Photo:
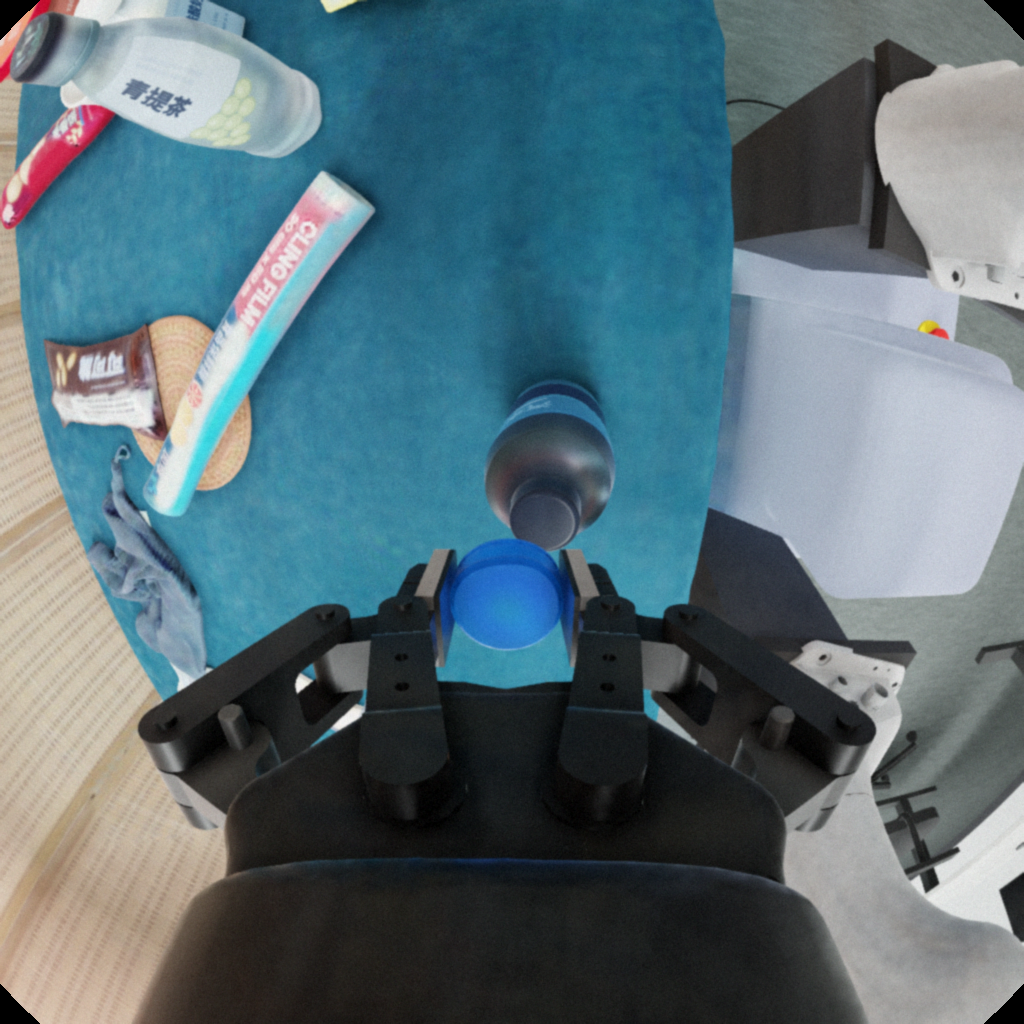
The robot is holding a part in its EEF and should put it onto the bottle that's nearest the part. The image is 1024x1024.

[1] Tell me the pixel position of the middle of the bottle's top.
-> x=544, y=523
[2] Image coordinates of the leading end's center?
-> x=507, y=584
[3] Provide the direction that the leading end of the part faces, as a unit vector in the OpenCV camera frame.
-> [-0.01, -0.31, 0.95]
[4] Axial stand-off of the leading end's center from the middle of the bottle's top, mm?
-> 39 mm
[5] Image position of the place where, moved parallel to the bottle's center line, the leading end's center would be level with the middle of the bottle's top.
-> x=519, y=526
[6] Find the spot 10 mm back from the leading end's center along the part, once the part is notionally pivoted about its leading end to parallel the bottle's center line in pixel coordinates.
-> x=503, y=603
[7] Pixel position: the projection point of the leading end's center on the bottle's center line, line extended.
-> x=537, y=582
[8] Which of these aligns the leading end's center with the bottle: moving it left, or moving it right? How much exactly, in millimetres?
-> 9 mm right
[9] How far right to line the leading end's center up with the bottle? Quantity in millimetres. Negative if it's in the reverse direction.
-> 9
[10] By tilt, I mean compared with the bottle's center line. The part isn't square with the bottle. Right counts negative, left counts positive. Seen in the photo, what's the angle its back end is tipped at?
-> -6°
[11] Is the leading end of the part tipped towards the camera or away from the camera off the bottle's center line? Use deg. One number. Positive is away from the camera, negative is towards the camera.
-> 10
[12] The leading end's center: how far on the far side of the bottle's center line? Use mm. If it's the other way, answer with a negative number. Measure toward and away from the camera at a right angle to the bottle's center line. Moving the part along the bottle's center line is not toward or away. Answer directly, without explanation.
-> 3
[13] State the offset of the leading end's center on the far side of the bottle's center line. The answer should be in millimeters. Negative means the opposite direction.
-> 3
